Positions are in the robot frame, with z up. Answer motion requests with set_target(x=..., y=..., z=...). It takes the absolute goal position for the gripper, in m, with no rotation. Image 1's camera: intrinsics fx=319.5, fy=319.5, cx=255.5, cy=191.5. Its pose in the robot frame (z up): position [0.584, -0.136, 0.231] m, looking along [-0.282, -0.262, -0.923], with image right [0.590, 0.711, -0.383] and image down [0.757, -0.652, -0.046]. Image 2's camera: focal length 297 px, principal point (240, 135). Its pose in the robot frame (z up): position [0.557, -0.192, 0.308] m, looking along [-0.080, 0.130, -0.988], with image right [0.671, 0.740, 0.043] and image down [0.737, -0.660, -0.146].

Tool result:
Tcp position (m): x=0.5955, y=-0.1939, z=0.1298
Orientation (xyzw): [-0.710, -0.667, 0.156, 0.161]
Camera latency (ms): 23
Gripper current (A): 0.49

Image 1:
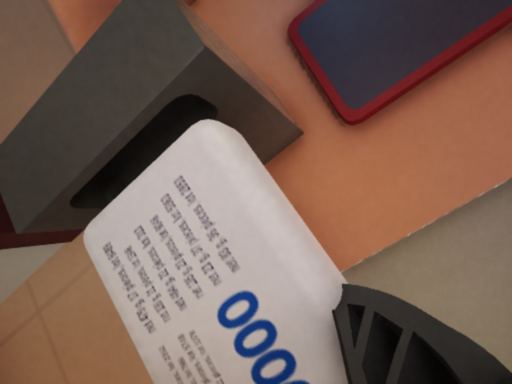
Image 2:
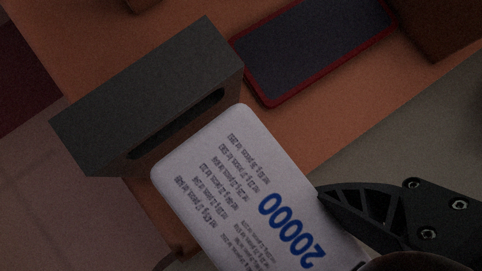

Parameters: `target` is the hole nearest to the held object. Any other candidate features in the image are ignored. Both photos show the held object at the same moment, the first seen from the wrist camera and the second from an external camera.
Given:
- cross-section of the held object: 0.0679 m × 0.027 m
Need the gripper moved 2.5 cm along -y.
set_target(x=0.5955, y=-0.2189, z=0.1298)
